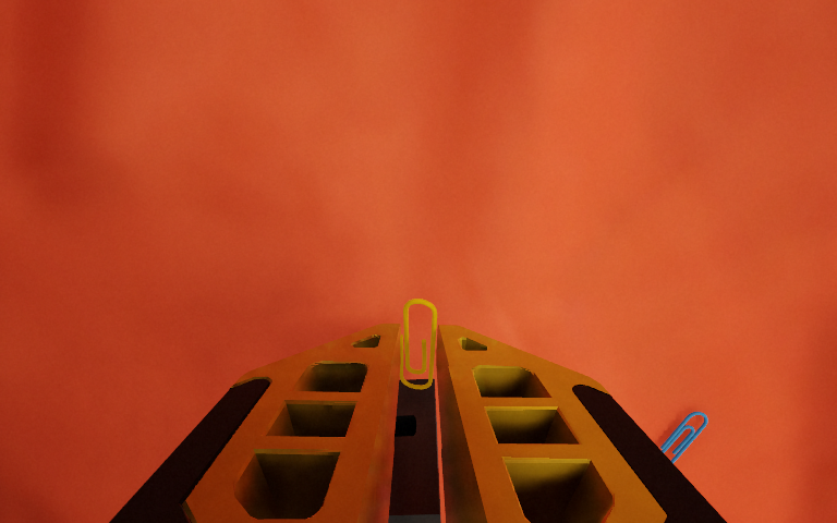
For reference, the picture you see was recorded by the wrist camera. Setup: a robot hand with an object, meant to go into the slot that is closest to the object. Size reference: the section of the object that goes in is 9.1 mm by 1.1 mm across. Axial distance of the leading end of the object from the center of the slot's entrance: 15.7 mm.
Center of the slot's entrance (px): [392, 426]
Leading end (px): [415, 388]
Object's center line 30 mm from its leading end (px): [416, 314]
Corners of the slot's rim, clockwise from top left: [369, 416], [416, 415], [416, 435], [367, 437]
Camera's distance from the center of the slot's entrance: 12.7 cm
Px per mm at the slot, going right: 3.4
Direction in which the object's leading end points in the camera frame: [-0.01, 0.76, 0.65]
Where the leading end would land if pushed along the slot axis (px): [418, 417]
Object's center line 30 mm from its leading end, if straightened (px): [408, 313]

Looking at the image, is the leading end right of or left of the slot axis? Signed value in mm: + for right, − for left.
8

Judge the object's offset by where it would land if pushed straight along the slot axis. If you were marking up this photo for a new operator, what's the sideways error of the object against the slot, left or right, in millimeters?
Right, 8 mm

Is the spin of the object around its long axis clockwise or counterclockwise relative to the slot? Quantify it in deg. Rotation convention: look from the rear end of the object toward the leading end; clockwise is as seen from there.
Clockwise, 10 deg

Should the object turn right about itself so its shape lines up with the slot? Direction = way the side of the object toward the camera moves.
Yes

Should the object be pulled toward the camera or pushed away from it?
pulled

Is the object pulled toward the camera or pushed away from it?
pushed

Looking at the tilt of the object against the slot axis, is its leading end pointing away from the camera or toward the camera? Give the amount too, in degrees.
Away, 1 deg

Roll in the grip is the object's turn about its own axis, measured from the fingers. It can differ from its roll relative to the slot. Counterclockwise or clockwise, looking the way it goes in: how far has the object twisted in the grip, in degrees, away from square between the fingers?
clockwise, 10 degrees

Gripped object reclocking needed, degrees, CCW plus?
+10°

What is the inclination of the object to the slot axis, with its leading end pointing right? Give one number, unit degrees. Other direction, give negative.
-3
